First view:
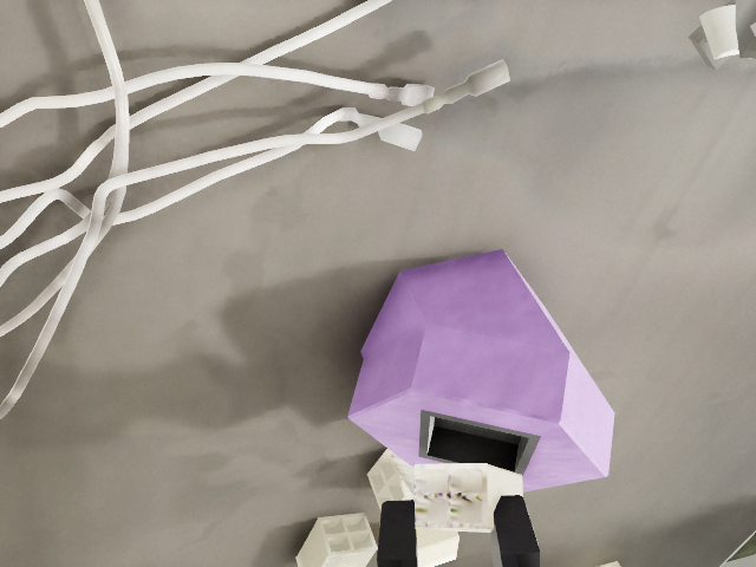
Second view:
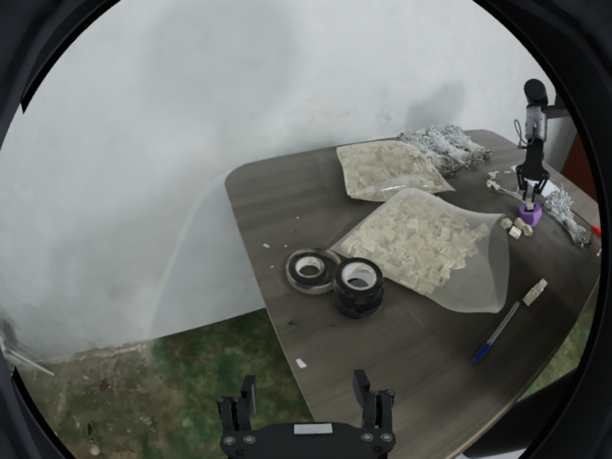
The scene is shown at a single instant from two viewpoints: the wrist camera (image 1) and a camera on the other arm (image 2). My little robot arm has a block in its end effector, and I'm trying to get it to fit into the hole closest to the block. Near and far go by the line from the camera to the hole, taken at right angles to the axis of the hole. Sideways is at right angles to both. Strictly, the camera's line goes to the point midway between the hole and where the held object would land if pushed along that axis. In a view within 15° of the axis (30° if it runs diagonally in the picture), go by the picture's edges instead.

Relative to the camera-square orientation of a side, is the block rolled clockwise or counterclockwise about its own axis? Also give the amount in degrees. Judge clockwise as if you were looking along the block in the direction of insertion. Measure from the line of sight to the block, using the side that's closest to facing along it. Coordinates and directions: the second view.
Can't tell exactly from this view: somewhere between 18° clockwise and 25° counterclockwise. A closer look or another angle would help.
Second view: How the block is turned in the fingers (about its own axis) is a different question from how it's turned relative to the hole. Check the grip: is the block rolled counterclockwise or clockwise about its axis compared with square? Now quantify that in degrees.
counterclockwise, 26°
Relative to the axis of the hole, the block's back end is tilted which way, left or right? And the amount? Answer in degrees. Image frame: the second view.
right, 7°
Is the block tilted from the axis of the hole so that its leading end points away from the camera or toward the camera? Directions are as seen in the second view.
away
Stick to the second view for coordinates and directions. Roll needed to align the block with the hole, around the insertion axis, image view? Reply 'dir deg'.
cw 25
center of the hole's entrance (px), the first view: [474, 447]
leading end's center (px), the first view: [470, 469]
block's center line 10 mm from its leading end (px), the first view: [470, 513]
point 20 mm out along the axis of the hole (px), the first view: [458, 531]
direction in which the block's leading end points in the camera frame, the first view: [0.04, -0.95, 0.32]
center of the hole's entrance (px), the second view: [529, 208]
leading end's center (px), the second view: [529, 205]
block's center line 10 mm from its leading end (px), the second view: [529, 203]
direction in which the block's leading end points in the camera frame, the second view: [0.55, 0.63, 0.55]
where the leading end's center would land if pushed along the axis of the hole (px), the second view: [529, 207]
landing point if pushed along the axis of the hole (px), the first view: [474, 446]
